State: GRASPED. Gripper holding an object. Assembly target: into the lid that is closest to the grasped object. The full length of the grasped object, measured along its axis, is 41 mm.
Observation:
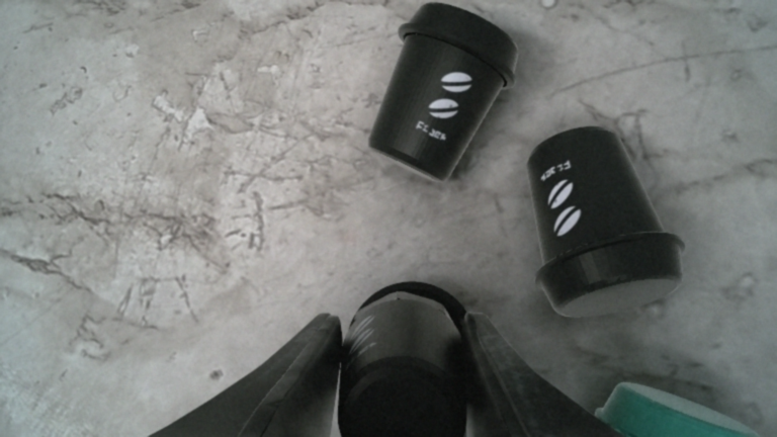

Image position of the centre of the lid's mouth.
[410, 348]
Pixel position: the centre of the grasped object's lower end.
[403, 347]
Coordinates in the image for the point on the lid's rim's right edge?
[471, 348]
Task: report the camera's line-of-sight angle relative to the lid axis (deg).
10
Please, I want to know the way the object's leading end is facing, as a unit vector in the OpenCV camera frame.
[0.03, -0.15, 0.99]
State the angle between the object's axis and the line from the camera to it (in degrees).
20
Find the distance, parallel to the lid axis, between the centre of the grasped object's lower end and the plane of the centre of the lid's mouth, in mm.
Unclear from nearly end-on: probably 0 to 13 mm. A side view would help.
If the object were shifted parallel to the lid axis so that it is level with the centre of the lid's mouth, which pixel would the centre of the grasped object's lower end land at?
[408, 348]
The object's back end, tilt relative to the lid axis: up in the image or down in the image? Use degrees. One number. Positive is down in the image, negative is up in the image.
23
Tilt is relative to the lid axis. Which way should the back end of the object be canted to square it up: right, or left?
It should be canted left.
